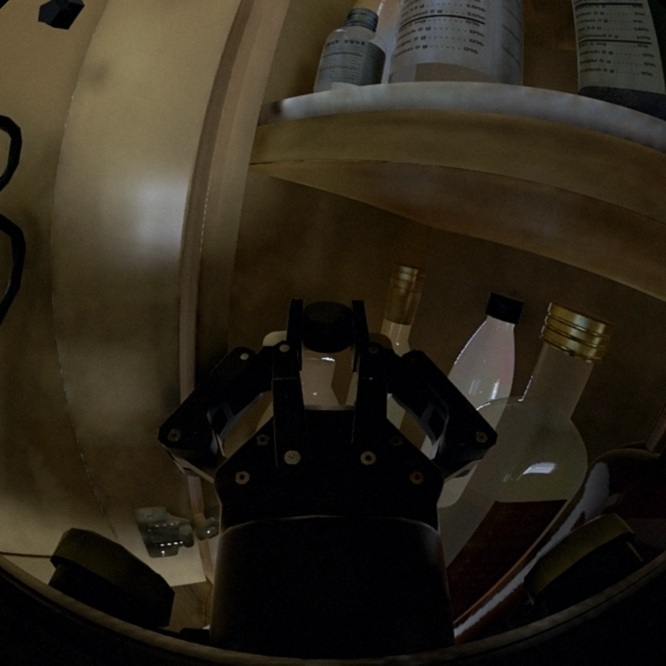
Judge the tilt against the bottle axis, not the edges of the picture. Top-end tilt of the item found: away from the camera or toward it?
The top end is tilted 10.9° toward the camera.
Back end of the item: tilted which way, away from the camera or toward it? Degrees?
Toward the camera, 10.9°
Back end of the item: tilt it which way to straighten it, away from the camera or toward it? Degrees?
Away from the camera, 10.9°
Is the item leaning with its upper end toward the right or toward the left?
Its upper end is leaning toward the left.
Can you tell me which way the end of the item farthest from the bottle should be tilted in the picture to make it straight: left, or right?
Right
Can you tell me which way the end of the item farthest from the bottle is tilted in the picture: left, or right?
Left
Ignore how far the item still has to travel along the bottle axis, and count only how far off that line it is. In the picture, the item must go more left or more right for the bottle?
More left
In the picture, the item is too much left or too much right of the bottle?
Too much right
